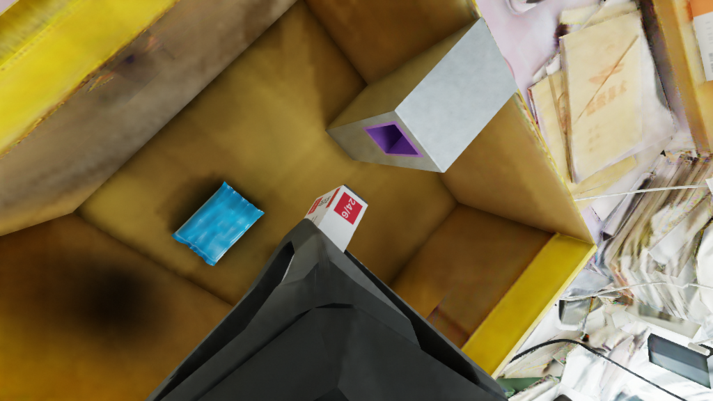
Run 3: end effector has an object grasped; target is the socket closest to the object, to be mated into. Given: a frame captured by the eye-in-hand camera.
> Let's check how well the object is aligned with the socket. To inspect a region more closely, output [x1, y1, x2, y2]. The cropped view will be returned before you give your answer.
[270, 100, 470, 300]
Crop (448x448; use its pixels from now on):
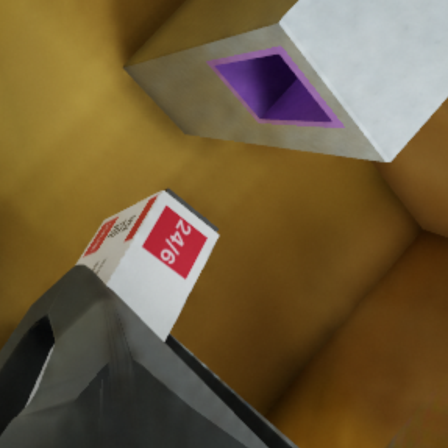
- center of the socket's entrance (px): (268, 91)
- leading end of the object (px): (159, 223)
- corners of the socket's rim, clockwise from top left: (214, 65), (279, 53), (333, 122), (260, 119)
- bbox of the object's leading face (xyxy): [106, 185, 222, 253]
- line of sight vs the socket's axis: 70°
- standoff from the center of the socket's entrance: 34.8 mm
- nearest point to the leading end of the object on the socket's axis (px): (153, 215)
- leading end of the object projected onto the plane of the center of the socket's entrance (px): (267, 105)
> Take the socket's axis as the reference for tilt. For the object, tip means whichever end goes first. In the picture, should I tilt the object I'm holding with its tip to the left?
No
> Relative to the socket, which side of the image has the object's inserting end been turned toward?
Left
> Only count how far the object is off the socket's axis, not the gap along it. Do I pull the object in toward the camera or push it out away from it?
Pull it in toward the camera, 6.5 mm.
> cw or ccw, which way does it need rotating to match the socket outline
cw
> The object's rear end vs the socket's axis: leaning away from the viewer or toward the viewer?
toward
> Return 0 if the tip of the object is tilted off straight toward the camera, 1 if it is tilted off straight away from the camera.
1
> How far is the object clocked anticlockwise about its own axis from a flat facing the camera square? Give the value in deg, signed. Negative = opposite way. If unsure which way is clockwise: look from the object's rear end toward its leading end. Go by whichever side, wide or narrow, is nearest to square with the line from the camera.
-18
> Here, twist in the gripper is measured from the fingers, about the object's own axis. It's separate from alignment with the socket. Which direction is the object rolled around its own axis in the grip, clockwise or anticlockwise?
anticlockwise
